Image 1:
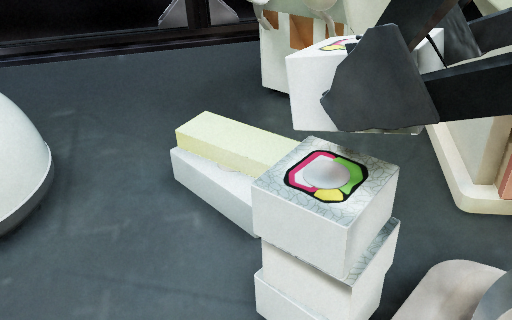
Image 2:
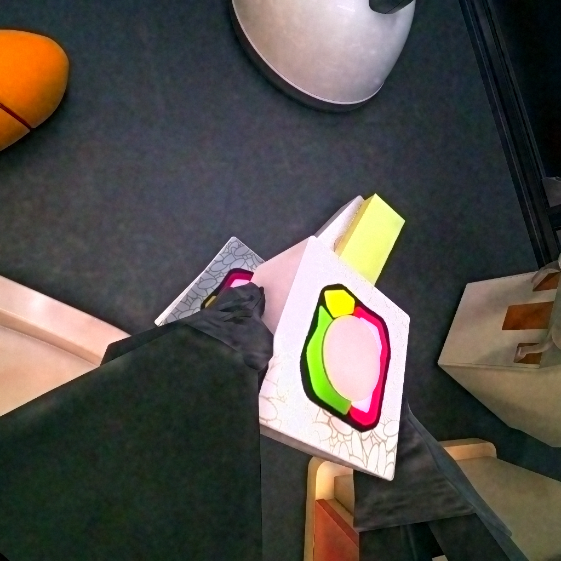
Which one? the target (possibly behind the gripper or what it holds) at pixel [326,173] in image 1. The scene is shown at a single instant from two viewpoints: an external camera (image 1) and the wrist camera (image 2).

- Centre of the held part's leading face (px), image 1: (370, 115)
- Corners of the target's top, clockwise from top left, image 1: (248, 182), (310, 133), (401, 164), (348, 227)
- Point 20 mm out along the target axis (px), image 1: (329, 122)
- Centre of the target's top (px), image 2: (246, 311)
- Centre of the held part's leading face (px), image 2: (284, 358)
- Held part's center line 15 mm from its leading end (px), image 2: (323, 354)
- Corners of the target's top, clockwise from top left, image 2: (233, 233), (315, 301), (259, 393), (159, 323)
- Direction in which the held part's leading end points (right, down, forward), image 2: [-0.58, 0.26, 0.77]
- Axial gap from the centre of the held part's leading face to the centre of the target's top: 19 mm
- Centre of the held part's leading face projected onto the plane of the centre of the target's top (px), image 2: (261, 353)
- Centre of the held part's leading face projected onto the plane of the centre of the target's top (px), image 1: (364, 163)
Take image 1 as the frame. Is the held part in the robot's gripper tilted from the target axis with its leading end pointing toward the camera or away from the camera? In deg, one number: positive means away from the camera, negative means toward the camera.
-12
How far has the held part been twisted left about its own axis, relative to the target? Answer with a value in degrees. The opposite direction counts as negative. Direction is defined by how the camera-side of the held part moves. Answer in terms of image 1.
-8
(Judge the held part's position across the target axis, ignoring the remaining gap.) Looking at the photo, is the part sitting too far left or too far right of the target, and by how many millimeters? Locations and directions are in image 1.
Too far right, 12 mm
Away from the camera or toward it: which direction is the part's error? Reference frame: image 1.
Away from the camera.
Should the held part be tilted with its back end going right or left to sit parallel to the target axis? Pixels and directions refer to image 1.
Right
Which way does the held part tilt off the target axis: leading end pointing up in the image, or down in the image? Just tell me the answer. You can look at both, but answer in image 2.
Down
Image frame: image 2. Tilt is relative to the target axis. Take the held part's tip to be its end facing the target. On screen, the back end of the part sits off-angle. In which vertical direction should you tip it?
Down
